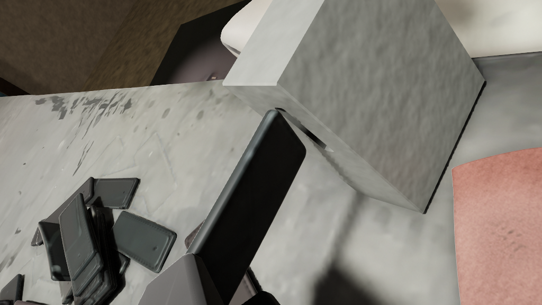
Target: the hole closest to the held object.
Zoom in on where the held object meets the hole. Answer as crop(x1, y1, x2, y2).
crop(120, 0, 380, 260)
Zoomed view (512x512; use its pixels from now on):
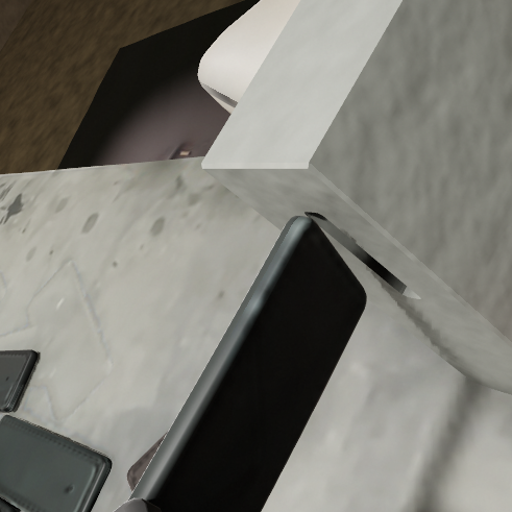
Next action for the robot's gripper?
Tilt the held object's tail end 5° further from the camera, pivoting on its leading end. Twist it 19° anticlockwise, as seen from its tail end. Move the held object 3.7 mm to the right and 4.3 mm further from the camera. Then push it straight in.
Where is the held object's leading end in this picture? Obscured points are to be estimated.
[336, 254]
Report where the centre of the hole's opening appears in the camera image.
[364, 257]
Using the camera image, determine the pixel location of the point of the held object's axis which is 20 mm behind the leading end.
[265, 382]
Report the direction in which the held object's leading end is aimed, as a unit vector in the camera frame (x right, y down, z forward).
[0.47, -0.84, 0.27]
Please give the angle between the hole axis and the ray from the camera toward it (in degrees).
74
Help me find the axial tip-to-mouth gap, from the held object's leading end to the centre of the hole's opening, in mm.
2.8
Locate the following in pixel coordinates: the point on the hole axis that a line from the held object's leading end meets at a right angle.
[355, 274]
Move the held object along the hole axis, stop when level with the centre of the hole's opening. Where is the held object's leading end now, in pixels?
[345, 237]
